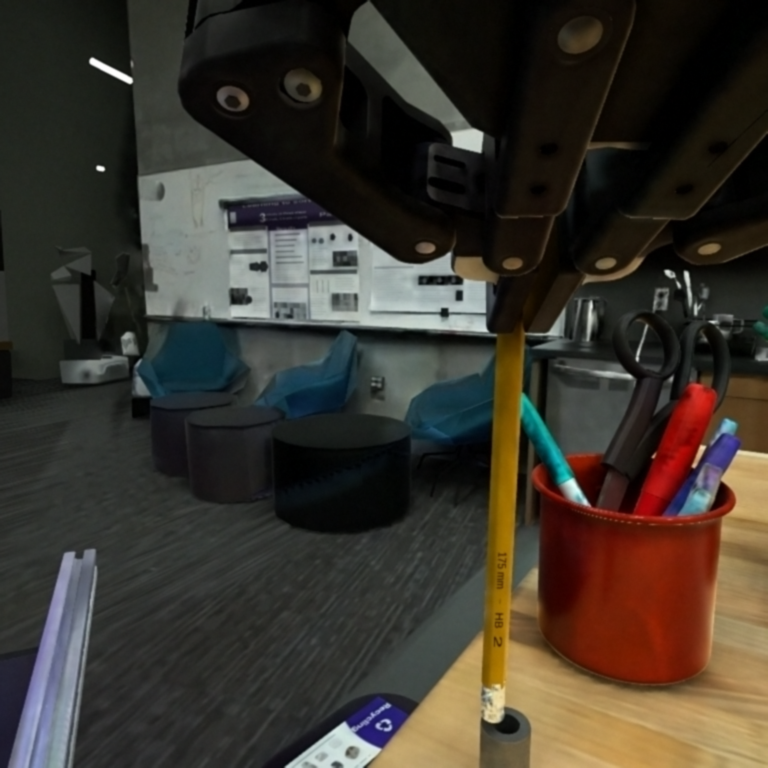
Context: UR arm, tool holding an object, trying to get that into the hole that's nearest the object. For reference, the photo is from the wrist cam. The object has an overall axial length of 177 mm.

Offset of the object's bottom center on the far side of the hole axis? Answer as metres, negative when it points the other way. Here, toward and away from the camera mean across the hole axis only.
-0.0016

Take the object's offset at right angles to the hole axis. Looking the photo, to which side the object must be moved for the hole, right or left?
Right

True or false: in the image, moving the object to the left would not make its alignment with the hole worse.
False

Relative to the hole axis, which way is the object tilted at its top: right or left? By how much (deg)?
1° right

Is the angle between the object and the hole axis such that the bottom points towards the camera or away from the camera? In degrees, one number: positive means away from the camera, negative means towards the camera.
1

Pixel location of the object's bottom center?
(492, 714)

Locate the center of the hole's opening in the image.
(505, 723)

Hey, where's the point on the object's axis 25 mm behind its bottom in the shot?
(495, 646)

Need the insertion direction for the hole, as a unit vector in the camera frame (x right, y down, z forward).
[0.01, 0.98, 0.18]

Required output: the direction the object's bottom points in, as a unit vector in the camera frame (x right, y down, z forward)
[0.00, 0.98, 0.20]

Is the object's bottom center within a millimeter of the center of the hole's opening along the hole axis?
No

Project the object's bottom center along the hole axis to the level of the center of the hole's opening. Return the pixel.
(492, 725)

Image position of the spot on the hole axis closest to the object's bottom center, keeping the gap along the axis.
(506, 712)
